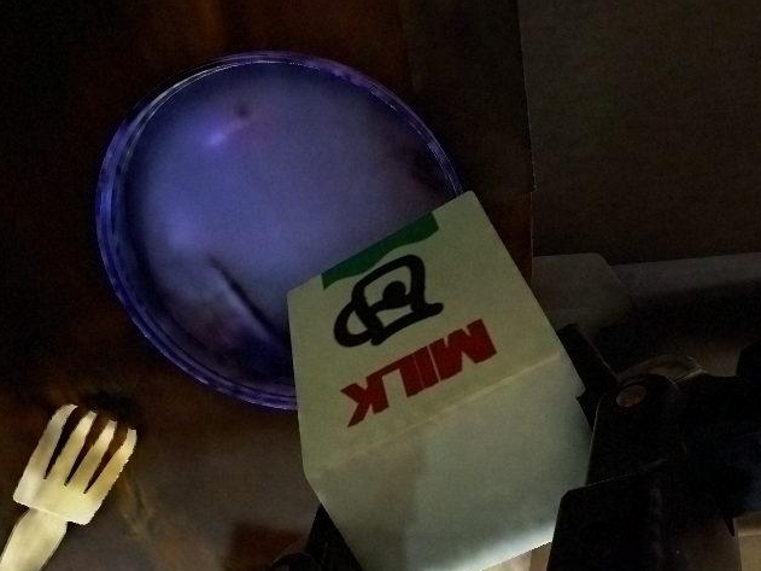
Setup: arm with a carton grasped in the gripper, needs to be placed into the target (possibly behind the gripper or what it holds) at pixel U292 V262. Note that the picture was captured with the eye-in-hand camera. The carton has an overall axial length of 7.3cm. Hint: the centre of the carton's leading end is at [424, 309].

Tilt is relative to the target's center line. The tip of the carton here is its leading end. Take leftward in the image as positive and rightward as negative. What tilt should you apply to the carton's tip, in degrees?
-10°
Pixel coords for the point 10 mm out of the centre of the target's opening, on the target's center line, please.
[287, 278]
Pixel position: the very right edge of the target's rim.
[466, 280]
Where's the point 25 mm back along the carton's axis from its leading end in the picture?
[444, 375]
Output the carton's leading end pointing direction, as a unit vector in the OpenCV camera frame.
[-0.20, -0.73, 0.66]
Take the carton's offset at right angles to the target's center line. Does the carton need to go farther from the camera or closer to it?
Closer to the camera, by 6.2 mm.
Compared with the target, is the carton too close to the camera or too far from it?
Too far
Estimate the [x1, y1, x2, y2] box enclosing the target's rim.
[102, 65, 467, 405]
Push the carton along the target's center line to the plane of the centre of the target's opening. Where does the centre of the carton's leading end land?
[422, 297]
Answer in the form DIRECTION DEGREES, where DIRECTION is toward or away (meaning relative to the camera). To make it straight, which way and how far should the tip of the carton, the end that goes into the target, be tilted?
away 12
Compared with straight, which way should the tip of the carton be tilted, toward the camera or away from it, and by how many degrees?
Away from the camera, 12°
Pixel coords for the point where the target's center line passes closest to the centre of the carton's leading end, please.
[288, 273]
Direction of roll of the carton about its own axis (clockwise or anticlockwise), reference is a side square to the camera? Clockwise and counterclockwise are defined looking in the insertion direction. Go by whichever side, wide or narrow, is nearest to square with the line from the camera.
anticlockwise
